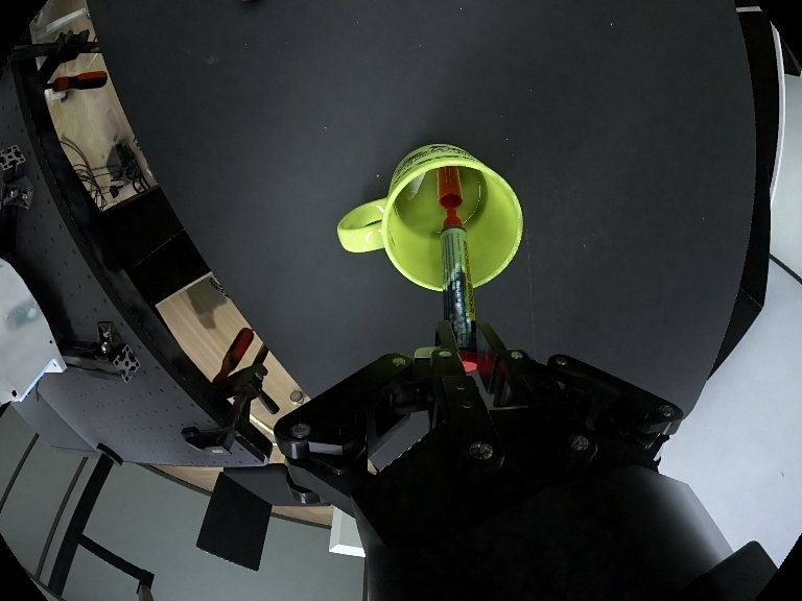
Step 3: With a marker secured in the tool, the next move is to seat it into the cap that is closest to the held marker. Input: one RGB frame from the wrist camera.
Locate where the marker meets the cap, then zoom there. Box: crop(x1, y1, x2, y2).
crop(390, 180, 500, 290)
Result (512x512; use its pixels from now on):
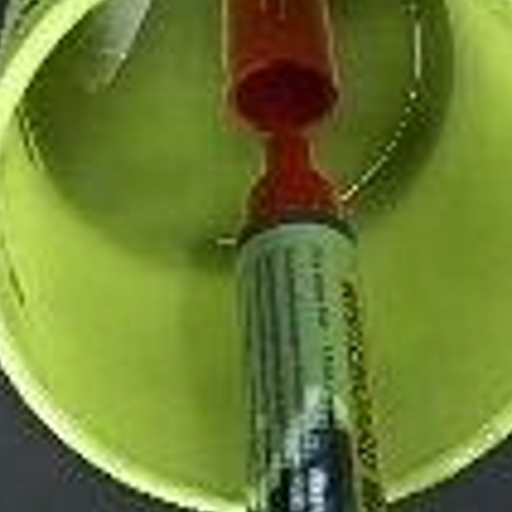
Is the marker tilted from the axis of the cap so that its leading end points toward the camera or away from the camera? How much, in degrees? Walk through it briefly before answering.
Leading end at [284, 122]
50 mm back along its center line: [306, 373]
If it were straight, that would be at [305, 397]
The difference has a component of 21.5 px toward the camera
At about 3.88 px/mm, that's 21.5 / 3.88 = 5.5 mm
Its rear end leans asin(5.5 / 50) = 6° that way, so its leading end points away from the camera
Final answer: away, 6°
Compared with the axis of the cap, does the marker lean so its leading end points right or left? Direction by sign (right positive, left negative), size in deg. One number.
-1
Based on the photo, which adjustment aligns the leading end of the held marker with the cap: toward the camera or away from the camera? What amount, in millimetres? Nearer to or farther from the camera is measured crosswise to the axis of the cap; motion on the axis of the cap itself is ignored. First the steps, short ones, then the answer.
Leading end at [284, 122], cap at [282, 97]
Gap along the axis ≈ 6.8 mm
Pushed straight in, it lands at [281, 90]
Its miss has a component of 7.0 px toward the camera
Scale that way ≈ 4.25 px/mm
Offset = 7.0 / 4.25 = 1.6 mm
Final answer: away, 1.6 mm
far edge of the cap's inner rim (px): [285, 128]
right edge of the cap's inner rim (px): [330, 94]
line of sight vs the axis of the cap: 47°
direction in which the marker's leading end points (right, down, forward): [0.04, -0.85, 0.52]
